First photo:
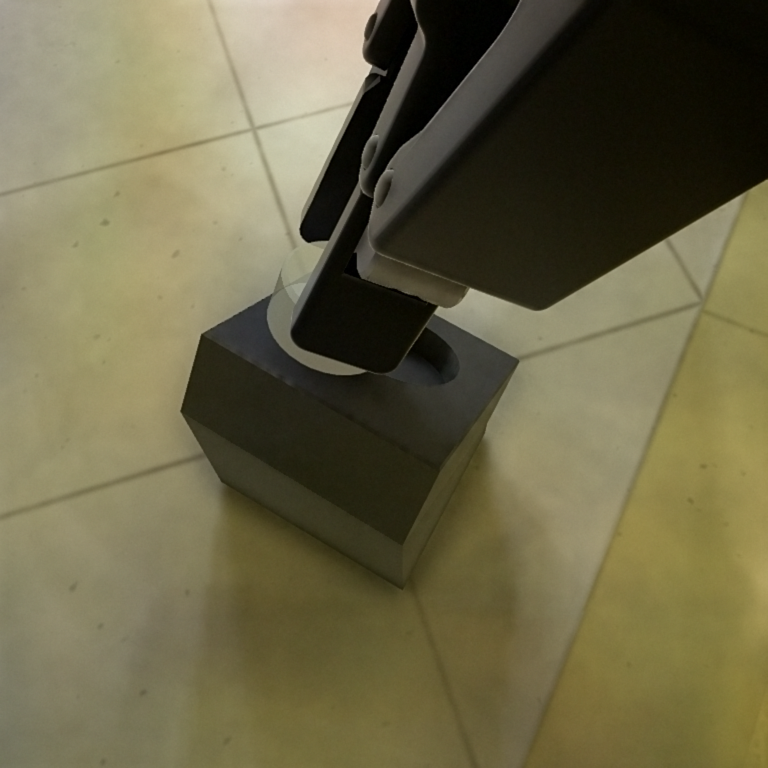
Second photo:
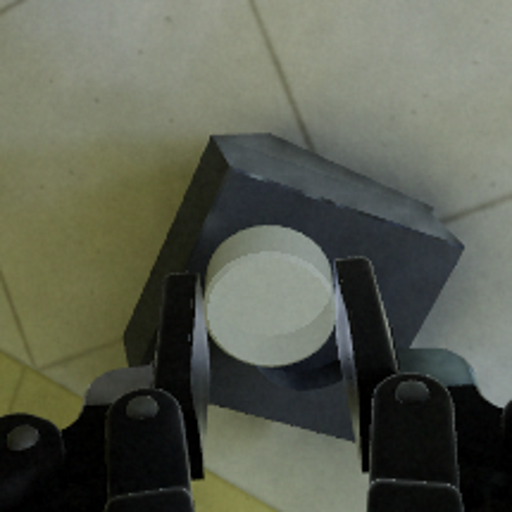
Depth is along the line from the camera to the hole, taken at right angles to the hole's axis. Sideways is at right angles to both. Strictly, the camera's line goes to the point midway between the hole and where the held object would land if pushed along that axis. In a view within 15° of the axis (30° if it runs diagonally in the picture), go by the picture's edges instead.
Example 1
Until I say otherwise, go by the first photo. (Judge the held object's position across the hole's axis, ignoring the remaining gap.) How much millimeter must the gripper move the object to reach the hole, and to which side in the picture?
16.3 mm to the right
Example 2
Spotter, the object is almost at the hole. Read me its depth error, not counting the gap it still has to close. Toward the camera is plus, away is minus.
+15.1 mm
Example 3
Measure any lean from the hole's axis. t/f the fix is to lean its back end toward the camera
false
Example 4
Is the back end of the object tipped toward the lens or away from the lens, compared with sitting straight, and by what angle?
Toward the lens, 13.2°
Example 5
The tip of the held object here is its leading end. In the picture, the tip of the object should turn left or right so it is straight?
right
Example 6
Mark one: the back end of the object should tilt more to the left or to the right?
left
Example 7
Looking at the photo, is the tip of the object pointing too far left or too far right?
It's pointing too far left.
